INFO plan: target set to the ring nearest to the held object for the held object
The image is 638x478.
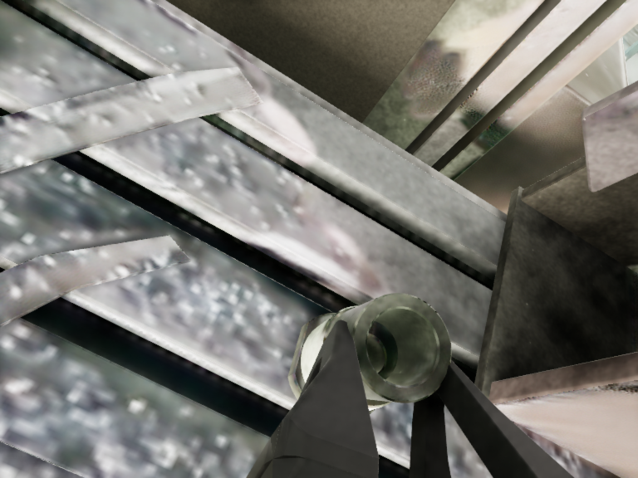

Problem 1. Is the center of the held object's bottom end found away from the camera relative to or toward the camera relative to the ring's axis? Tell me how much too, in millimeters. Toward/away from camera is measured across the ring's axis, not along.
Toward, 4.2 mm

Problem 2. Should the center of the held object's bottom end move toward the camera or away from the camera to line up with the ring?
Away

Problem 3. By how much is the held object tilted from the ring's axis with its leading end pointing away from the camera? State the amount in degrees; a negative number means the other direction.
+14.6

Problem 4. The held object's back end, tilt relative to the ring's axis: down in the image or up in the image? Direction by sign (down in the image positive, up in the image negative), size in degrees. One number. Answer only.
+6.3

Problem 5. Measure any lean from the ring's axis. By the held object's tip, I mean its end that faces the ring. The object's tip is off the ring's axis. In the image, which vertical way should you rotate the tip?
Down

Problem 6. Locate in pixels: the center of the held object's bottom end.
(367, 351)

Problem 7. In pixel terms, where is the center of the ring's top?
(367, 353)

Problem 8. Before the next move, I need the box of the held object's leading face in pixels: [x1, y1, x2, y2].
[324, 307, 409, 399]

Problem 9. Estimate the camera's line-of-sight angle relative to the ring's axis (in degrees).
33.7°

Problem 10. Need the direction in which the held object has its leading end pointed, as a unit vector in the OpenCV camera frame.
[-0.25, 0.27, 0.93]

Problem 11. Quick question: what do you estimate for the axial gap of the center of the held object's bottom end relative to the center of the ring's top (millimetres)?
6.9 mm

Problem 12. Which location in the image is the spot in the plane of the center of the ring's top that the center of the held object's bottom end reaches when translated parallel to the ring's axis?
(359, 356)

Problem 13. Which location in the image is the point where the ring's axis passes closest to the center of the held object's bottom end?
(376, 349)

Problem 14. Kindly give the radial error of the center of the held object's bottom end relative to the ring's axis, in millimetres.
4.3 mm
